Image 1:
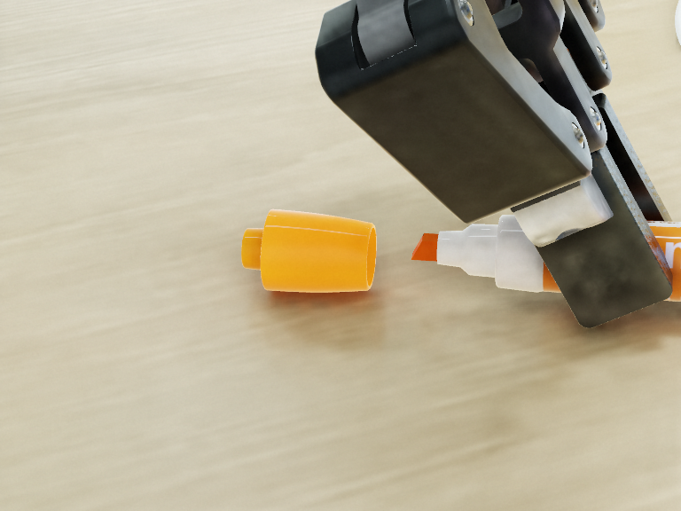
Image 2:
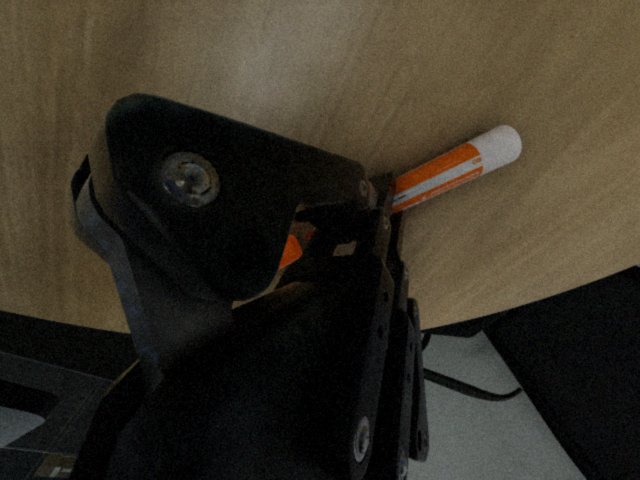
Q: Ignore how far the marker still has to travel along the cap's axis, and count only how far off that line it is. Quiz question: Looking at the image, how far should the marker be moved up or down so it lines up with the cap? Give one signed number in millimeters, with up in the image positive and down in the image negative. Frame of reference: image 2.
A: -1.6 mm

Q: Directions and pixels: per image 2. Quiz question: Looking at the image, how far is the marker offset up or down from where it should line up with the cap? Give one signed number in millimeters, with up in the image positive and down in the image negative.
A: +1.6 mm

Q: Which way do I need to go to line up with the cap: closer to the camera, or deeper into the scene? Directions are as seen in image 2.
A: Deeper into the scene.
